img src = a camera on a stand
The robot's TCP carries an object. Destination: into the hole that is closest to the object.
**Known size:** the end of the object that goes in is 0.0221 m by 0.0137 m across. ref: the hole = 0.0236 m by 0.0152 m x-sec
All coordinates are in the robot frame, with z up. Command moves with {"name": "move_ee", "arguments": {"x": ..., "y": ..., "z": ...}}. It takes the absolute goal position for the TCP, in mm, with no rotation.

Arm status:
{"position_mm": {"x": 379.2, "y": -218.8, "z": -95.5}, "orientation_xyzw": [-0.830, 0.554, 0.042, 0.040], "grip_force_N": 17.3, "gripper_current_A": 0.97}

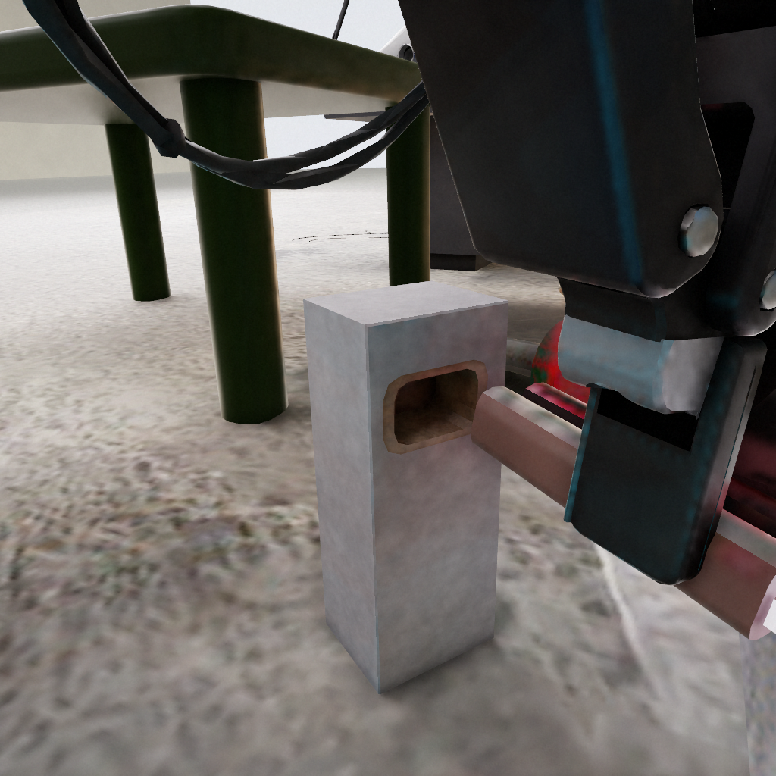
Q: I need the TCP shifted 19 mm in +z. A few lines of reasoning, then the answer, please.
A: Now at {"x": 379.2, "y": -218.8, "z": -95.5}
Move by {"x": 0.0, "y": 0.0, "z": 19.0}
x: 379.2 + 0.0 = 379.2
y: -218.8 + 0.0 = -218.8
z: -95.5 + 19.0 = -76.5
So: {"name": "move_ee", "arguments": {"x": 379.2, "y": -218.8, "z": -76.5}}
